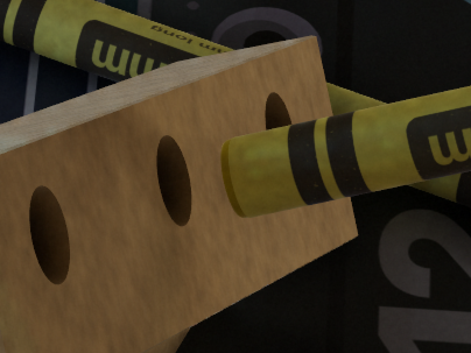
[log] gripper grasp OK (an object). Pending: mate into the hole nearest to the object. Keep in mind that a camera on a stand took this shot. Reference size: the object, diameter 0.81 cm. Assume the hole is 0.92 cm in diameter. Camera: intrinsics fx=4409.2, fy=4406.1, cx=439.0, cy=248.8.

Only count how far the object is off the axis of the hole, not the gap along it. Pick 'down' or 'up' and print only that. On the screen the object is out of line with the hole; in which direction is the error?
down
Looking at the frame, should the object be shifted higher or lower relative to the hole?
Higher
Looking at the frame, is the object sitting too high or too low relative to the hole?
Too low
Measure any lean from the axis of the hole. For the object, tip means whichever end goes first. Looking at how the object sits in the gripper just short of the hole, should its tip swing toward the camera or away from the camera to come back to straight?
Its tip should swing 3° away from the camera.
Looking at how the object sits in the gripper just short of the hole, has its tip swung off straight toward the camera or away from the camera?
Its tip has swung 3° toward the camera.
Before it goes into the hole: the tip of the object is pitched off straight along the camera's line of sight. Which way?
Toward the lens
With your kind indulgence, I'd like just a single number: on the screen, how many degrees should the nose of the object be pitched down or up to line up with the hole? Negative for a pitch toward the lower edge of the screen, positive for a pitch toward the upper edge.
+2°
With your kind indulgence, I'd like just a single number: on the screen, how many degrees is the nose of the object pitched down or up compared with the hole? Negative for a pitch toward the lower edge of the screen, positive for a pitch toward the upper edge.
-2°
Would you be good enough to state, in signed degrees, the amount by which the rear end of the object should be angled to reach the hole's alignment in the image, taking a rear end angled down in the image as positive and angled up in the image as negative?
+2°
